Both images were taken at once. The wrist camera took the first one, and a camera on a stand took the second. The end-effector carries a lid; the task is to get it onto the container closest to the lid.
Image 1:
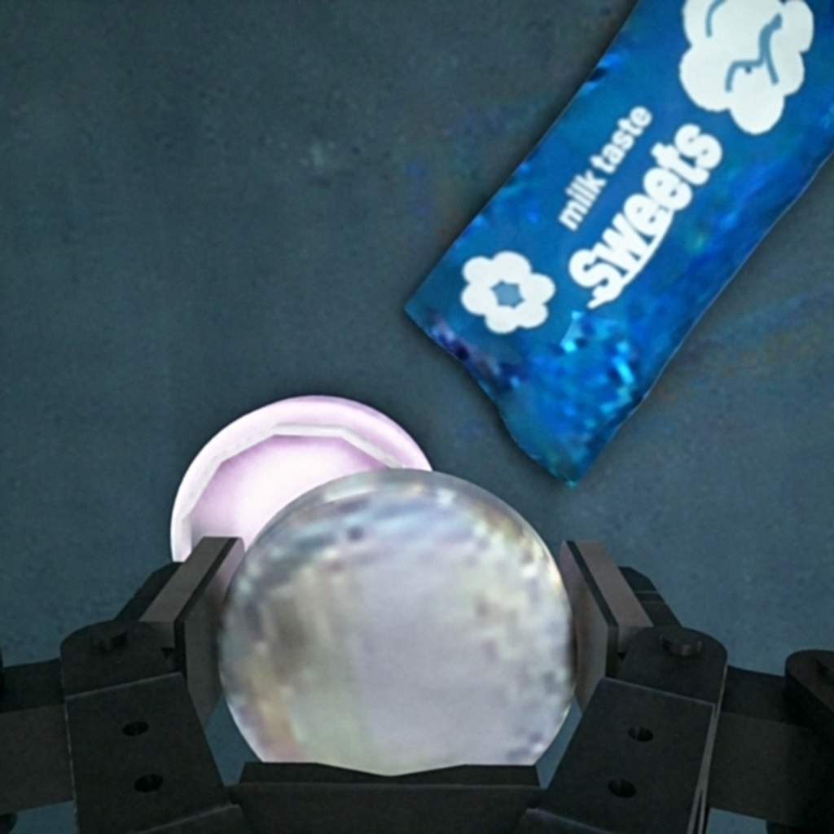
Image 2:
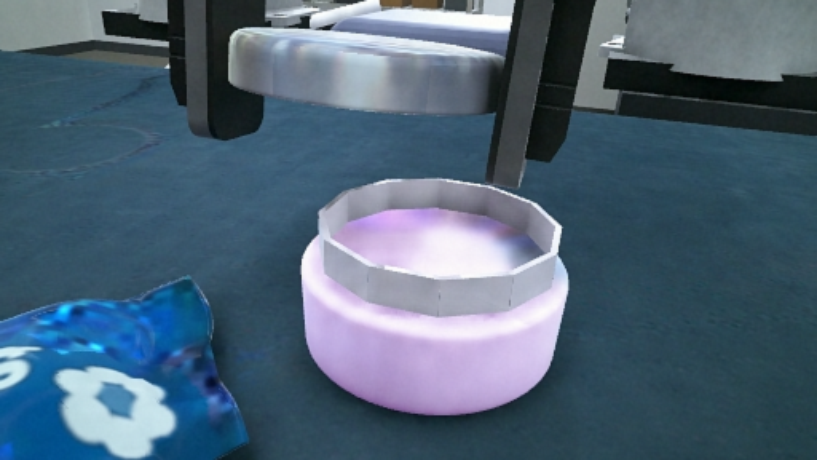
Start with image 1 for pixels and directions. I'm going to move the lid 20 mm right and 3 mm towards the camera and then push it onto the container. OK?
Not yet. That move goes the wrong way. Tilt the lid's tail end 6 deg towards the camera, pivoting on its leading end. Shift the lid 20 mm left and 3 mm towards the camera. Then push it straight on.
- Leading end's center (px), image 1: (398, 632)
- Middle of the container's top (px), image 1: (304, 556)
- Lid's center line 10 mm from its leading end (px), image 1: (397, 662)
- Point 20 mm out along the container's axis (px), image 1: (291, 589)
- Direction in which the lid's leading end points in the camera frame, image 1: [0.00, -0.22, 0.98]
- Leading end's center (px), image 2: (369, 92)
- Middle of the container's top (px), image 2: (439, 219)
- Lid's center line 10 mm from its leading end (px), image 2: (373, 45)
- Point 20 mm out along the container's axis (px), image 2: (446, 131)
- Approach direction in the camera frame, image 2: [-0.05, 0.91, 0.42]
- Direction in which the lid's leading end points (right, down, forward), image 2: [-0.10, 0.94, 0.33]
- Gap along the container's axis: 25 mm
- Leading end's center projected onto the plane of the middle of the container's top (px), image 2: (367, 197)
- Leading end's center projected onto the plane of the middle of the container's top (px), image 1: (397, 586)

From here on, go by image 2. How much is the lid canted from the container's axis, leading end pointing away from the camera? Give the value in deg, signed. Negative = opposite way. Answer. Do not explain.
-5

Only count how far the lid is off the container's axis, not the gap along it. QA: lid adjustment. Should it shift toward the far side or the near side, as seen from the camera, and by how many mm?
Near side, 11 mm

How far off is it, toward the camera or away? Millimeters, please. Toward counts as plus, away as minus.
-11 mm
